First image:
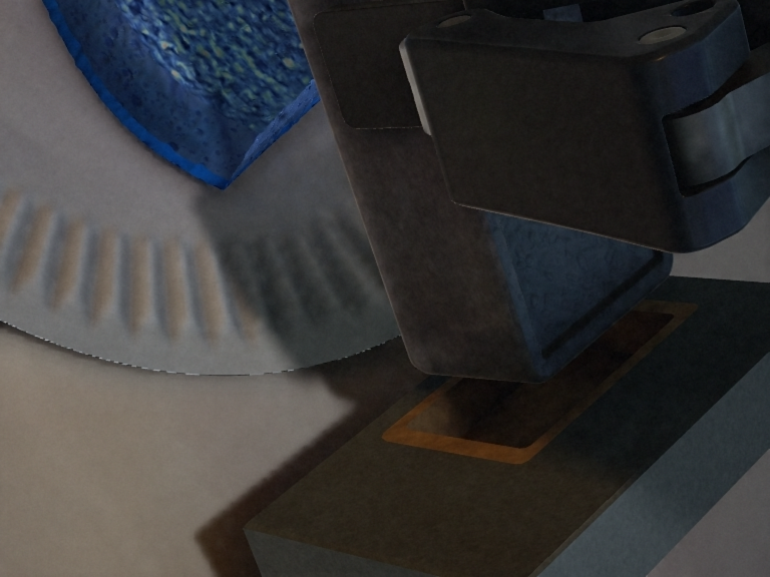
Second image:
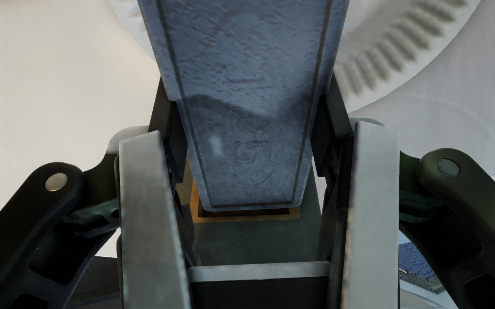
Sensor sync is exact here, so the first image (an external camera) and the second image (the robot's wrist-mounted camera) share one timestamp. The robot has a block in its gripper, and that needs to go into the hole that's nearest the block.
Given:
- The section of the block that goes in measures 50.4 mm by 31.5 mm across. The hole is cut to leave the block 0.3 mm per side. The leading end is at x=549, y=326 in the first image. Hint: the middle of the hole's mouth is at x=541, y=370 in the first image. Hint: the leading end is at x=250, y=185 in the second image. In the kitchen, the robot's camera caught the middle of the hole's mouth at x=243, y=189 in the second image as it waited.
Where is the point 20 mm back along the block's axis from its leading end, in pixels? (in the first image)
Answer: x=522, y=235
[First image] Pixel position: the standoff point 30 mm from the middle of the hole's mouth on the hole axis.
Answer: x=500, y=236
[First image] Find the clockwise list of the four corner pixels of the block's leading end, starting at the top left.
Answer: x=419, y=379, x=556, y=270, x=677, y=274, x=542, y=390
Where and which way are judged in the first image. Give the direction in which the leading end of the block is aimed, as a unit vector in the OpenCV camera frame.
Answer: [0.30, 0.89, 0.35]
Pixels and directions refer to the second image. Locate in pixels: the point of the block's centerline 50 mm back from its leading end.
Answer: x=248, y=121
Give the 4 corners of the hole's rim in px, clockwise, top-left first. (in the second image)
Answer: x=201, y=168, x=285, y=164, x=291, y=214, x=197, y=217
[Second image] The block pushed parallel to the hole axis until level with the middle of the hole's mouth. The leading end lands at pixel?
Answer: x=251, y=192
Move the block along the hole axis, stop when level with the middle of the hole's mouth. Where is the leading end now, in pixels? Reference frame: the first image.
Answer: x=560, y=360
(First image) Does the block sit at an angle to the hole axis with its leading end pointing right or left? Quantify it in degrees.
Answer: 0°
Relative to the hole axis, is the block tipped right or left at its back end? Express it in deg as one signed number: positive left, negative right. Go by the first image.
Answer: 0
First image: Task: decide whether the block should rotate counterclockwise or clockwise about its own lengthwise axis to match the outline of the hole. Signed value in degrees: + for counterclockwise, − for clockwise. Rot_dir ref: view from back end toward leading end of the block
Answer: -1
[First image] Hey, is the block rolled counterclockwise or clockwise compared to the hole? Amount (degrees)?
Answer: counterclockwise, 1°
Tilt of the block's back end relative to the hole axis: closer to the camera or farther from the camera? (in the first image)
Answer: farther
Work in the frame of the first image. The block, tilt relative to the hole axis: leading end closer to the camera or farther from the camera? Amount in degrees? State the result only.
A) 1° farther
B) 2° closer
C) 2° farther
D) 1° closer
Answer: B
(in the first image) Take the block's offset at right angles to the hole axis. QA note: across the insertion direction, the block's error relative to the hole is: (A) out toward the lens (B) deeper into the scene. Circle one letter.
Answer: B
